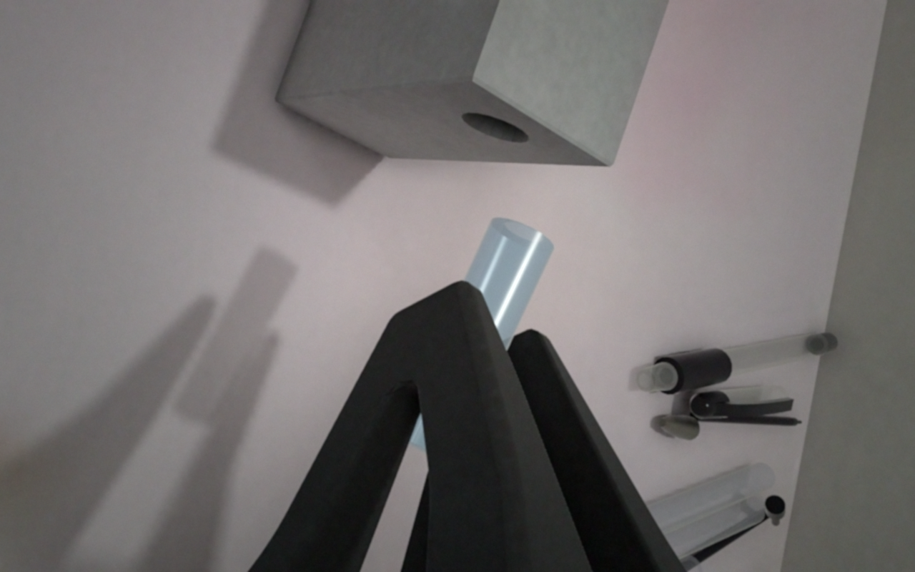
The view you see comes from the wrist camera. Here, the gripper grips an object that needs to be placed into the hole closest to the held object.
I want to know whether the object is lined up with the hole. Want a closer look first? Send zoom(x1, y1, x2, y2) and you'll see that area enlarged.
zoom(410, 100, 700, 390)
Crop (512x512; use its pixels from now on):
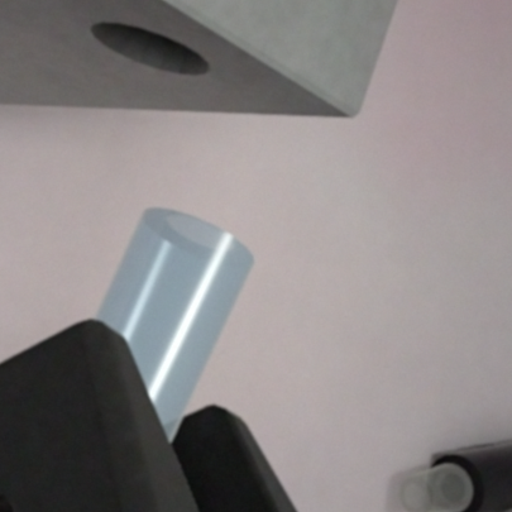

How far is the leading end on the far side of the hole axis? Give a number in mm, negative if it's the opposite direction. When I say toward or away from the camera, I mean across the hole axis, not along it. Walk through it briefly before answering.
Leading end at [200, 232], hole at [150, 49]
Gap along the axis ≈ 13.6 mm
Pushed straight in, it lands at [254, 76]
Its miss has a component of 8.3 px toward the camera
Scale that way ≈ 3.28 px/mm
Offset = 8.3 / 3.28 = 2.5 mm
Final answer: -2.5

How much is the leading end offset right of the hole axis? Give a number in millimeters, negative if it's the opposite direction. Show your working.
Leading end at [200, 232], hole at [150, 49]
Gap along the axis ≈ 13.6 mm
Pushed straight in, it lands at [254, 76]
Its miss has a component of 107.1 px right
Scale that way ≈ 12.07 px/mm
Offset = 107.1 / 12.07 = 8.9 mm
Final answer: 8.9

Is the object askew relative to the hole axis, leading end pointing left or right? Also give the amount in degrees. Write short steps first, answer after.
Leading end at [200, 232]
10 mm back along its center line: [149, 342]
If it were straight, that would be at [160, 348]
The difference has a component of 12.8 px left
At about 12.46 px/mm, that's 12.8 / 12.46 = 1.0 mm
Its tail end leans asin(1.0 / 10) = 6° that way, so its leading end points right
Final answer: 6° right

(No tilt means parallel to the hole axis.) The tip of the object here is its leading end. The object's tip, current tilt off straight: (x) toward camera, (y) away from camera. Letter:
y
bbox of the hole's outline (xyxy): [91, 21, 210, 75]
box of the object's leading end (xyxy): [144, 201, 256, 262]
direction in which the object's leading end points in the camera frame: [0.42, -0.89, 0.20]
